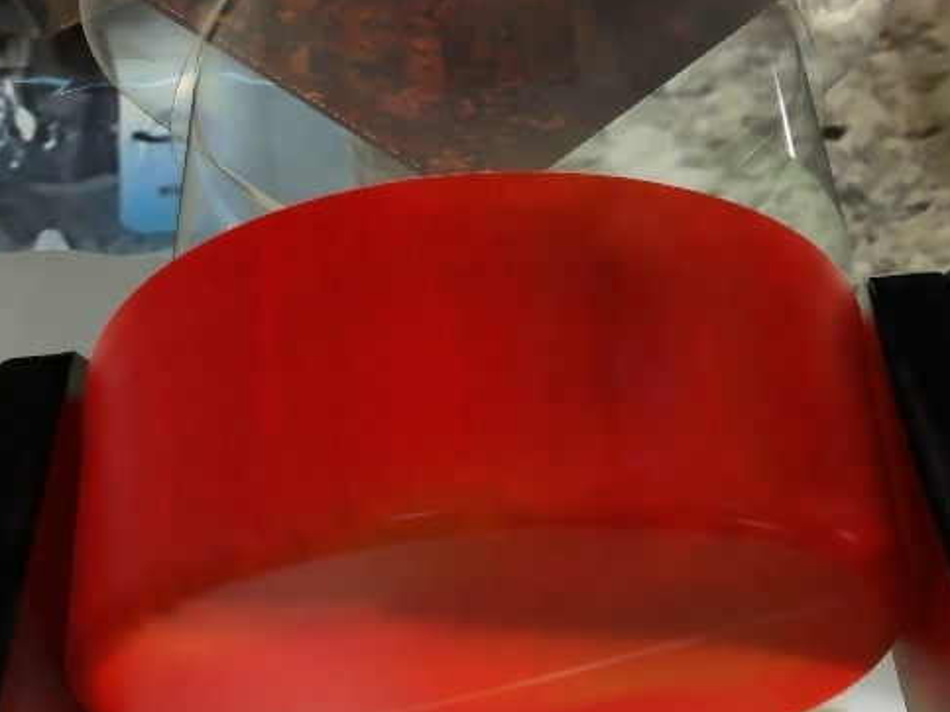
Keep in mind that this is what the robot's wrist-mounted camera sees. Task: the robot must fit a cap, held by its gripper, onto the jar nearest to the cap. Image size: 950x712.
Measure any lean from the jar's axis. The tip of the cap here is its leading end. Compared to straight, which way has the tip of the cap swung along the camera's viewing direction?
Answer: Toward the camera

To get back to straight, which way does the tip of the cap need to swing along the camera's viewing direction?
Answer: Away from the camera

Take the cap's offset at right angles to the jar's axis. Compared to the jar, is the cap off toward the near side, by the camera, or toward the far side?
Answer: Toward the far side, 2.3 mm.

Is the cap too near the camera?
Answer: No

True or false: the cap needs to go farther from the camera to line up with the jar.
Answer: False

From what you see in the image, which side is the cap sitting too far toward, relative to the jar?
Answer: The left
